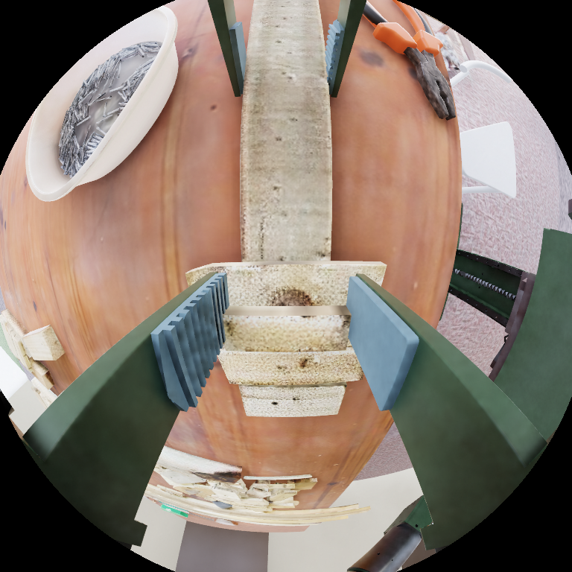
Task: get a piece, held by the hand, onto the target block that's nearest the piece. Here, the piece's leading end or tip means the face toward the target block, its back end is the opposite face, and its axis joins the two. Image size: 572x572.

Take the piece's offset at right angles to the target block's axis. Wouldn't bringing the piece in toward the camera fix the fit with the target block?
No
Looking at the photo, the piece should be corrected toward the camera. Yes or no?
No
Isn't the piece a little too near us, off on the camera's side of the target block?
Yes
